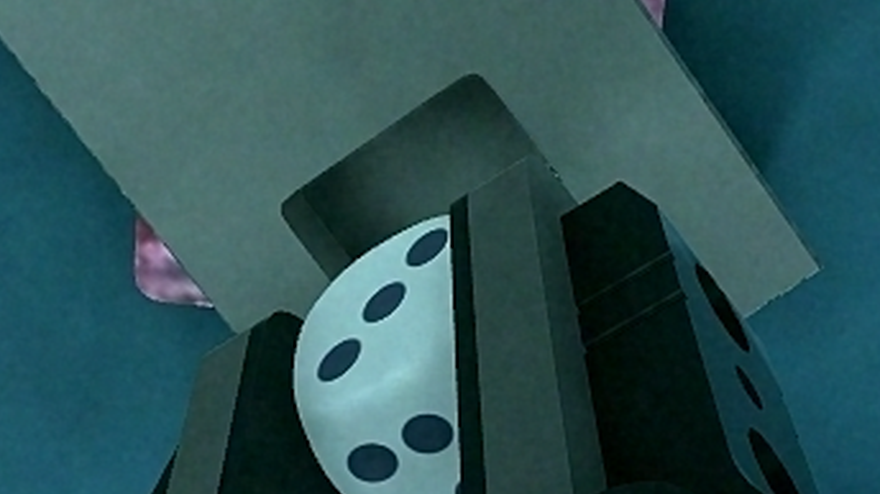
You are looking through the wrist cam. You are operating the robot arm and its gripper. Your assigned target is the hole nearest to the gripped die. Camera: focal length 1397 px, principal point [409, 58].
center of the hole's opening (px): [446, 233]
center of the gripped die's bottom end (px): [447, 308]
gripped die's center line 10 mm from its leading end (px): [452, 388]
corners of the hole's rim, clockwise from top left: [272, 206], [477, 64], [619, 260], [417, 393]
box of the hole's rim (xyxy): [272, 64, 619, 393]
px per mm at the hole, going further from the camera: 10.1
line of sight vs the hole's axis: 20°
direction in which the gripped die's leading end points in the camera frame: [-0.01, -0.44, 0.90]
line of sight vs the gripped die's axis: 37°
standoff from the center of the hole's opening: 18 mm
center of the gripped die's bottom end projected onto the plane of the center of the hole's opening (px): [444, 230]
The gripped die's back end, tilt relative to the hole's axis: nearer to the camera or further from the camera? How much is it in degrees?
further, 14°
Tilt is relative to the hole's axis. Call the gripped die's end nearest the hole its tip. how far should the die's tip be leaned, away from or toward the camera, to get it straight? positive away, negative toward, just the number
+14°
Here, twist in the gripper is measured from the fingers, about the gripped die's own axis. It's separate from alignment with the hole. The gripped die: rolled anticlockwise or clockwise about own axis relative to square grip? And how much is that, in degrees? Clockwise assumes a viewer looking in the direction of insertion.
clockwise, 1°
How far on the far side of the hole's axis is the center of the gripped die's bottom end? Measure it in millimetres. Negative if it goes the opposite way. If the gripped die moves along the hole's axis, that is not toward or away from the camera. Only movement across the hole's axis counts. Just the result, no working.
0
